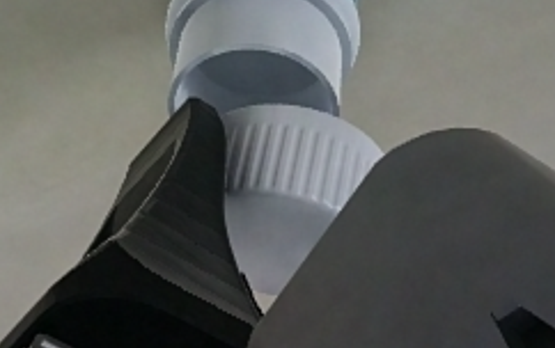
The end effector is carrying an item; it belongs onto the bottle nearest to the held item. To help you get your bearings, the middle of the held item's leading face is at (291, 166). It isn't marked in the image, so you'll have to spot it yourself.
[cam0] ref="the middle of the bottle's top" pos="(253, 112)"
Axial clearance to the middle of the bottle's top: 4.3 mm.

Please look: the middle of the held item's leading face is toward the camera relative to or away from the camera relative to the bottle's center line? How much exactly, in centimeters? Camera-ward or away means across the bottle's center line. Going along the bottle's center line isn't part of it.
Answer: Away, 0.8 cm
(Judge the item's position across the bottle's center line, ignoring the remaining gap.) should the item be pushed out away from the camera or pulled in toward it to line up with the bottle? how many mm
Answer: pulled in toward the camera, 8 mm
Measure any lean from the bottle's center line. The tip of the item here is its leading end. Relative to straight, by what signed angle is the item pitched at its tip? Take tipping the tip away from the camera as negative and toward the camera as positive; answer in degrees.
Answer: +11°
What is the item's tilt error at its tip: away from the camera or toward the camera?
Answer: The tip is off by 11° toward the camera.
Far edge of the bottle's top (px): (248, 174)
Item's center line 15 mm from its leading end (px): (277, 235)
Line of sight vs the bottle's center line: 41 deg
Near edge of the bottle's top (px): (258, 43)
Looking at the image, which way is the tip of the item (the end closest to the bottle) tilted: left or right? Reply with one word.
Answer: right
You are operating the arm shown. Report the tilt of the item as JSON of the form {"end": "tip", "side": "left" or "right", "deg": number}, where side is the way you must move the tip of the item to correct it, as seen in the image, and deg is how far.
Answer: {"end": "tip", "side": "left", "deg": 5}
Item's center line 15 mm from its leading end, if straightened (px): (287, 226)
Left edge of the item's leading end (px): (195, 149)
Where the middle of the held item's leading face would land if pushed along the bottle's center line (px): (293, 150)
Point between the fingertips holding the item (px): (272, 192)
